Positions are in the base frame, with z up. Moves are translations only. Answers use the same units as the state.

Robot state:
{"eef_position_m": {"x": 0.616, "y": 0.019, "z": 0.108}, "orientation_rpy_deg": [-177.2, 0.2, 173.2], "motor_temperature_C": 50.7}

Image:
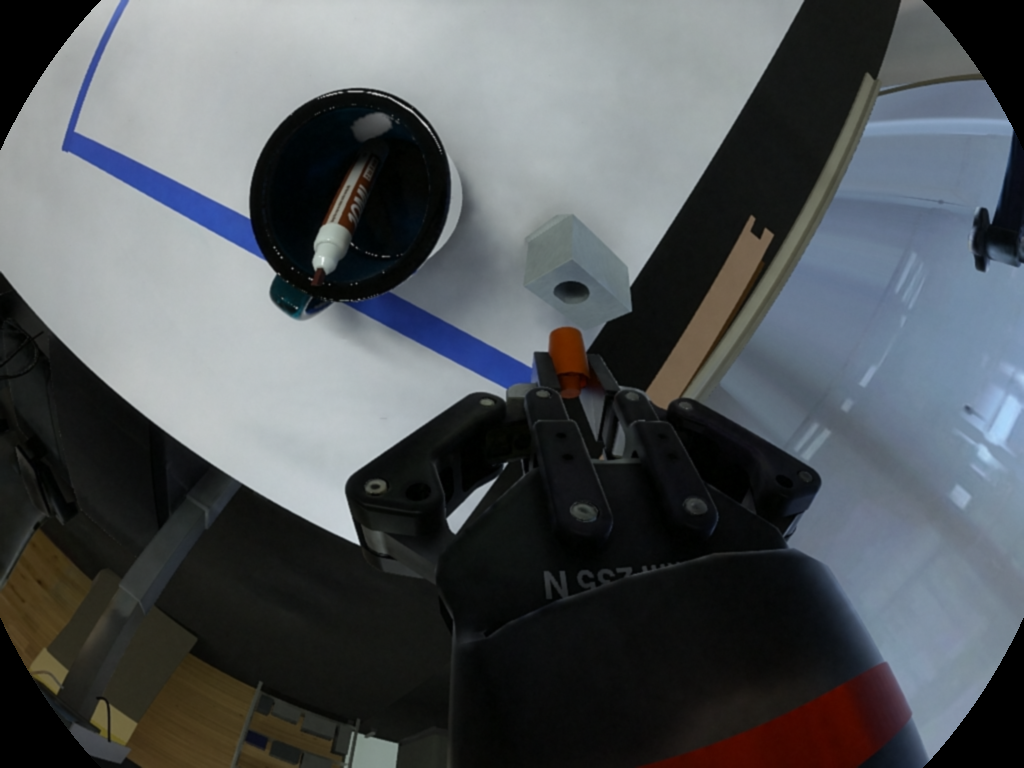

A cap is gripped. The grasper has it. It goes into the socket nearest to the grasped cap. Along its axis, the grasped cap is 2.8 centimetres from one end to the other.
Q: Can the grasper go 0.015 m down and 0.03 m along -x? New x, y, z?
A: {"x": 0.586, "y": 0.019, "z": 0.093}
